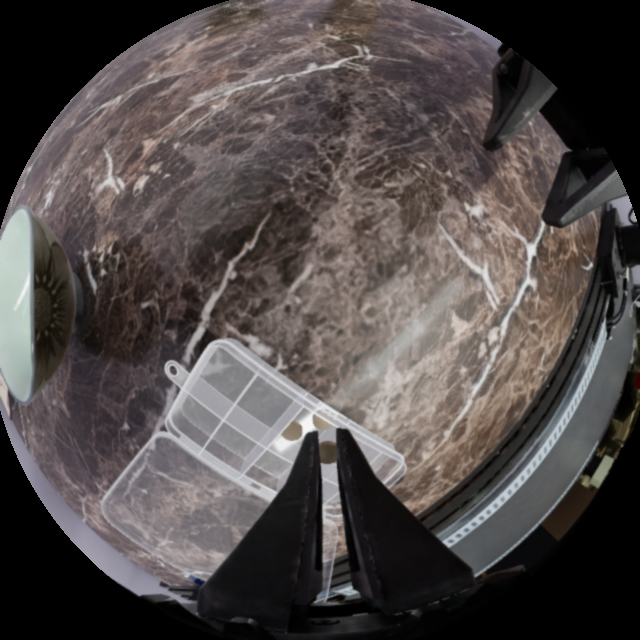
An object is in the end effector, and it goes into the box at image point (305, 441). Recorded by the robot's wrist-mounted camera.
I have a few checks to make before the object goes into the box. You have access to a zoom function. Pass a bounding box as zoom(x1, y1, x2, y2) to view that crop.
zoom(210, 320, 410, 520)
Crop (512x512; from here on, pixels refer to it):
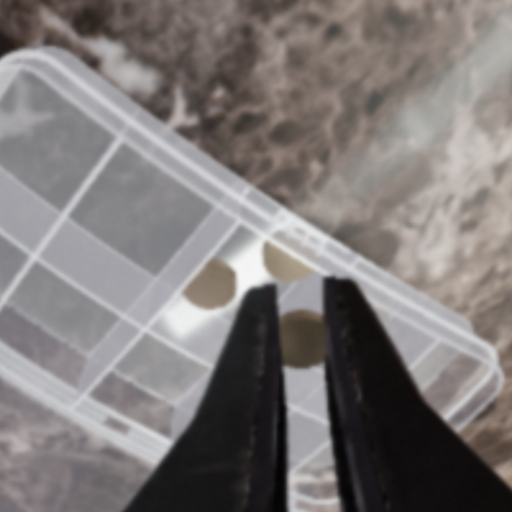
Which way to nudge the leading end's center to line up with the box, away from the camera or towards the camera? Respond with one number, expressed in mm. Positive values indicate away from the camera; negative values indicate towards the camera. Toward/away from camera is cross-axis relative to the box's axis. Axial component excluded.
-3.4
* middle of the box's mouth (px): (245, 311)
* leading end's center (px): (301, 331)
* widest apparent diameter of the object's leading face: 64 px
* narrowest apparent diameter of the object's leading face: 50 px
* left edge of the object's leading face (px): (268, 333)
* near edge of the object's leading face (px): (299, 305)
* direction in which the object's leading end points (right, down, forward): [-0.01, -0.05, 1.00]
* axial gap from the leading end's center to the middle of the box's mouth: 3.4 mm
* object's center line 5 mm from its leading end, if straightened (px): (304, 347)
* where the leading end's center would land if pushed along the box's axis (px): (299, 320)
